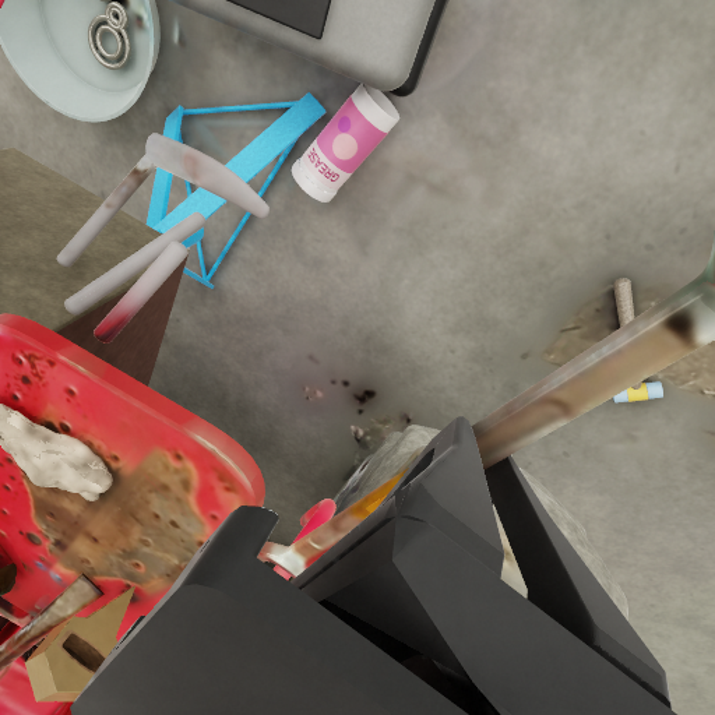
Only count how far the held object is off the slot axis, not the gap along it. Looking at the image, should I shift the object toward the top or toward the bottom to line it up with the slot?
Shift it toward the top of the image.
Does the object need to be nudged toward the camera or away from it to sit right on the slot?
Away from it
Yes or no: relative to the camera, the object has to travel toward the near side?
No
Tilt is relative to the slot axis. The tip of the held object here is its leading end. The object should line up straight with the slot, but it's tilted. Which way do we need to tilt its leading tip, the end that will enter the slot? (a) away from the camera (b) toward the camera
b
